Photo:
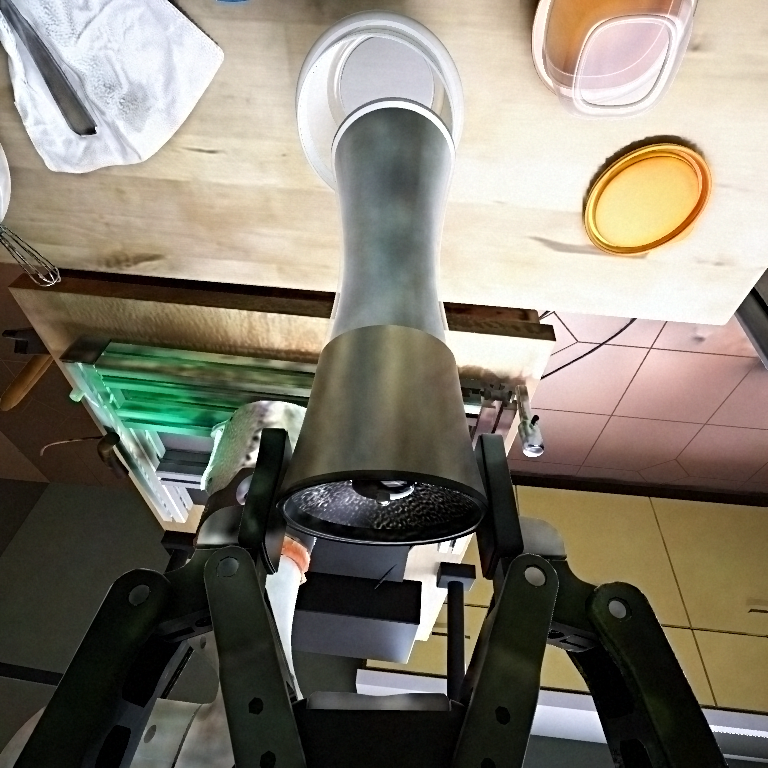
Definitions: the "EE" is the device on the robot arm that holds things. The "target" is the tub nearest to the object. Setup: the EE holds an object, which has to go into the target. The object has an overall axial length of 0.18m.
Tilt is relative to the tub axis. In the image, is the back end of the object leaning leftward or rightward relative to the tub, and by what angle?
Rightward, 6°

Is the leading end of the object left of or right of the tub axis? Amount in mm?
13 mm right

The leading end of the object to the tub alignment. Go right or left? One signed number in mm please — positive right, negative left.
-13

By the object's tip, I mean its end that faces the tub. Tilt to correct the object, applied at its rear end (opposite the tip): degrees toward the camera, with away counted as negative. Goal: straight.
8°

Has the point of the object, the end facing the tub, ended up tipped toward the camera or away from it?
Toward the camera

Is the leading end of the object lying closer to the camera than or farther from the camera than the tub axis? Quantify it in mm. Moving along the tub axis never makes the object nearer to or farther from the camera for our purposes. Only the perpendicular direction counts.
1 mm farther

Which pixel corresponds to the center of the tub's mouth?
(374, 131)

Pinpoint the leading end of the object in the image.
(393, 161)

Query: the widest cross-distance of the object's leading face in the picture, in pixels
125

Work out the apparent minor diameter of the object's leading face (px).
117

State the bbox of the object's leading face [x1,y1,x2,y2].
[331, 96, 455, 214]

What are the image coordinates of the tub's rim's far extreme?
(357, 202)

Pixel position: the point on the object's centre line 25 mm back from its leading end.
(392, 192)

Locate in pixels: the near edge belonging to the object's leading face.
(411, 98)

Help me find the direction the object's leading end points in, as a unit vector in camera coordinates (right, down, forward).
[0.03, -0.84, 0.55]

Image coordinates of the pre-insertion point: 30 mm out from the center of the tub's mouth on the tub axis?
(367, 153)

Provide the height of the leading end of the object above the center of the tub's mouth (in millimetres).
28

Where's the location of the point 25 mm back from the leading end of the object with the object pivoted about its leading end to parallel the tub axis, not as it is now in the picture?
(388, 183)

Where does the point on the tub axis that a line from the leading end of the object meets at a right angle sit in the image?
(368, 151)

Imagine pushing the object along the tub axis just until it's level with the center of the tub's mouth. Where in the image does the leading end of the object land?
(397, 140)

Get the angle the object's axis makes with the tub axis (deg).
11
